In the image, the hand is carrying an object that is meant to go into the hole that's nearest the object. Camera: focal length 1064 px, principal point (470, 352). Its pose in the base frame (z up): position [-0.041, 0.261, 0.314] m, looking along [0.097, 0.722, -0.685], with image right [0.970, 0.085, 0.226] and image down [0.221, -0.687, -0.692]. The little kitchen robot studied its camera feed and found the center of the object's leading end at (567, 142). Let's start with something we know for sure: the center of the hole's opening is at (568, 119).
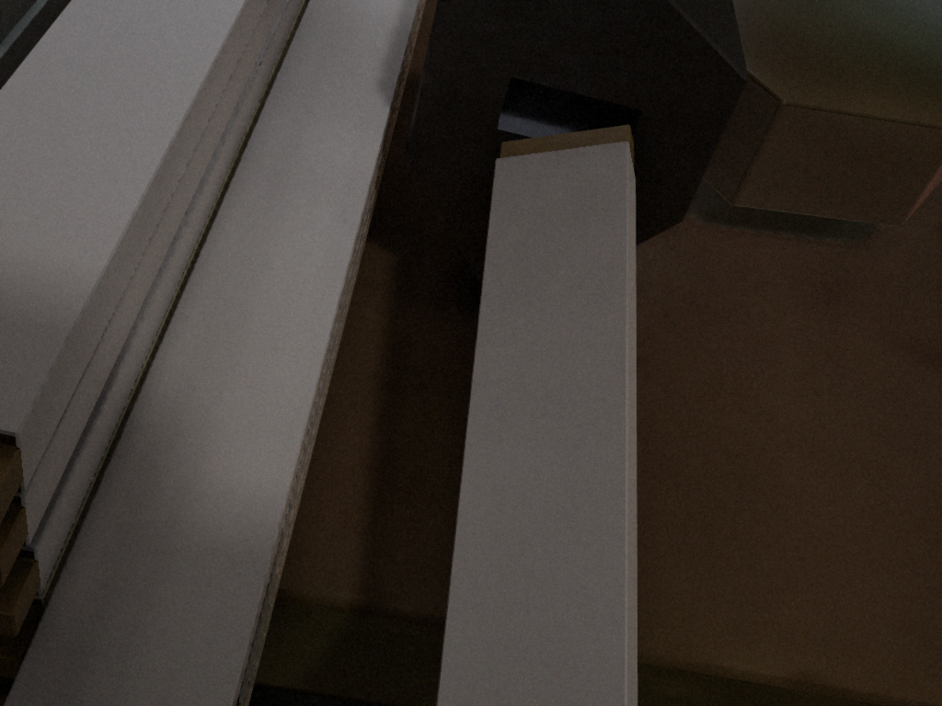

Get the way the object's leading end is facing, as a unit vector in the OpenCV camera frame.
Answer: [0.09, -0.80, 0.59]
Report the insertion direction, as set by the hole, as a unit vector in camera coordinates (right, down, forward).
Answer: [0.08, -0.69, 0.72]
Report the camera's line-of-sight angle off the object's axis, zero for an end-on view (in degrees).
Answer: 42
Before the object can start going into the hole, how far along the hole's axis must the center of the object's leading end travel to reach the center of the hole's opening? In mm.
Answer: 8.2 mm
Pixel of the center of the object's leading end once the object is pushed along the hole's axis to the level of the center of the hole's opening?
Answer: (568, 118)
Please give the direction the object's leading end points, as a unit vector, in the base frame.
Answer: [-0.03, 0.99, 0.17]
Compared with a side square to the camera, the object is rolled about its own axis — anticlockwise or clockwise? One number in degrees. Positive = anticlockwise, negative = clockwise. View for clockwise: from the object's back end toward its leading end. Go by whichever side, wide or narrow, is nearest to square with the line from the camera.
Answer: 13
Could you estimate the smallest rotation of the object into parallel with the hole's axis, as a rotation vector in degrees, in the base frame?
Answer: [-10, 0, -2]
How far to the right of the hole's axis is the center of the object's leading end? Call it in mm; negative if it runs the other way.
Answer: -0.2
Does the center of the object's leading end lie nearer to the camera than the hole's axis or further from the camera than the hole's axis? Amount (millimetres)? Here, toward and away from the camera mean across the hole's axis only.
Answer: 0.3 mm nearer
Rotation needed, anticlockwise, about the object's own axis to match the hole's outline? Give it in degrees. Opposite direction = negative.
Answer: -27
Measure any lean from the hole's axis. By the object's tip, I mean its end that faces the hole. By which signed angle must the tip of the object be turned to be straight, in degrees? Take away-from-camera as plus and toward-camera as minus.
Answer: +10°
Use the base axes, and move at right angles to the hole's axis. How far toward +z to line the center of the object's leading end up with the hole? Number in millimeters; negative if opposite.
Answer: -0.3
